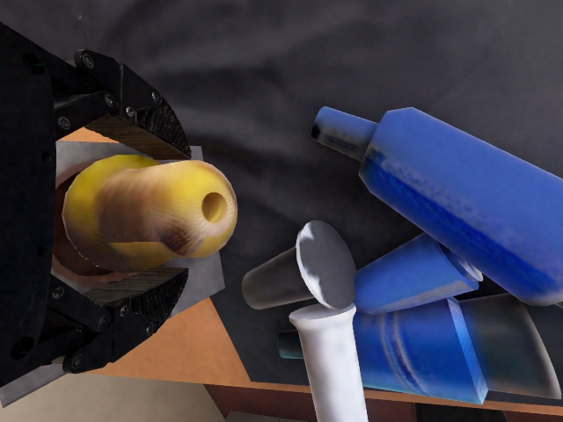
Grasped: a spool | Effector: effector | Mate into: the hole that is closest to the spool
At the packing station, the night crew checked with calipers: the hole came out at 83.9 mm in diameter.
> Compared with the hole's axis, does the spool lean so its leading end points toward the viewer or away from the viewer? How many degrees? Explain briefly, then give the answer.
Leading end at (137, 213)
50 mm back along its center line: (173, 210)
If it were straight, that would be at (174, 210)
The difference has a component of 1.4 px toward the viewer
At about 1.56 px/mm, that's 1.4 / 1.56 = 0.9 mm
Its rear end leans asin(0.9 / 50) = 1° that way, so its leading end points away from the viewer
=> away, 1 degree

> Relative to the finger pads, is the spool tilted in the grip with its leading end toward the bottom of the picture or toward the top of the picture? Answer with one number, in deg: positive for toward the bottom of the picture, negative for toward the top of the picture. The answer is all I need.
+2

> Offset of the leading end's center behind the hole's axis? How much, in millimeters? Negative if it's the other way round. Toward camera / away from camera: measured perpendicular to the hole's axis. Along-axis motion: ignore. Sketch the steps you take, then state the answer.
Leading end at (137, 213), hole at (121, 222)
Gap along the axis ≈ 11.3 mm
Pushed straight in, it lands at (130, 214)
Its miss has a component of 9.5 px away from the viewer
Scale that way ≈ 1.48 px/mm
Offset = 9.5 / 1.48 = 6.4 mm
=> +6.4
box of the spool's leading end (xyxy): [62, 155, 189, 272]
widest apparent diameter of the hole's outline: 133 px
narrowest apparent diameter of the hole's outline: 117 px
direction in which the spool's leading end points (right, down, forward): [-0.79, 0.04, 0.61]
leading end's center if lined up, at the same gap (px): (128, 222)
